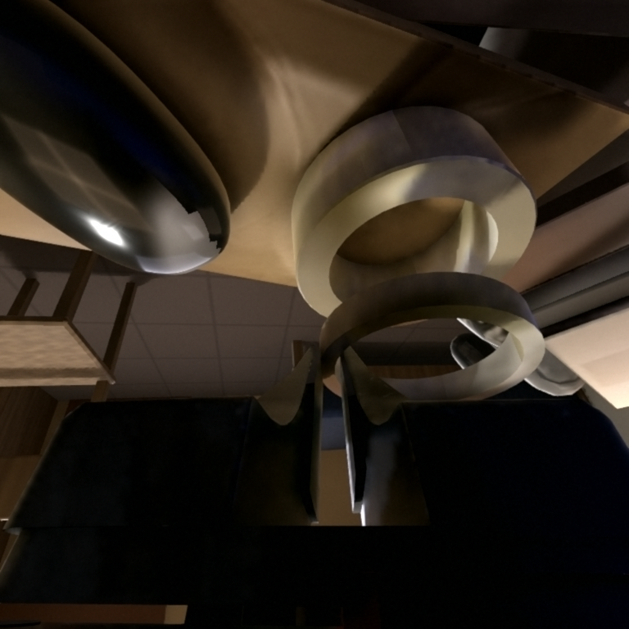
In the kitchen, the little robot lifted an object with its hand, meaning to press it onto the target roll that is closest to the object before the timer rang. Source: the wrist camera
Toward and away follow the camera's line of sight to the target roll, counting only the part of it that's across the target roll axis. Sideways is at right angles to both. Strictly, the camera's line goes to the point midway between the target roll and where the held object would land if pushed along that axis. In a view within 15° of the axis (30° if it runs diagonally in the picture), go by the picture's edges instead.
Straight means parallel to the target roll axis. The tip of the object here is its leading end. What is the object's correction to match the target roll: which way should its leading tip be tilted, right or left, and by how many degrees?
Left, 6 degrees
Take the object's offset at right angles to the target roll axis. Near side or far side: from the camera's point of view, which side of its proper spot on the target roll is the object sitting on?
Far side
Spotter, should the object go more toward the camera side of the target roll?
Yes
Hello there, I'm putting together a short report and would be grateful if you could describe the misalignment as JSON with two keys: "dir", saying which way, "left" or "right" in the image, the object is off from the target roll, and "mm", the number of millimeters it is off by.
{"dir": "left", "mm": 7}
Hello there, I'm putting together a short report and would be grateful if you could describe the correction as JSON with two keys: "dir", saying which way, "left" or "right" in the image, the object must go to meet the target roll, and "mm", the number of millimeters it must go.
{"dir": "right", "mm": 7}
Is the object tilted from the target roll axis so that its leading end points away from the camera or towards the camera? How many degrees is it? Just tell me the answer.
away, 6°
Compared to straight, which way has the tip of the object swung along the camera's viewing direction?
Away from the camera
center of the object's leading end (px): [417, 341]
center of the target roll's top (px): [410, 268]
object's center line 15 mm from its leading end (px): [423, 371]
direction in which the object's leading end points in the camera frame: [0.04, -0.79, 0.61]
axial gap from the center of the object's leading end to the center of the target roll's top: 32 mm
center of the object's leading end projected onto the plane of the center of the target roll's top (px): [400, 287]
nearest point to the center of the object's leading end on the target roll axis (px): [430, 324]
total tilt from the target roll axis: 8°
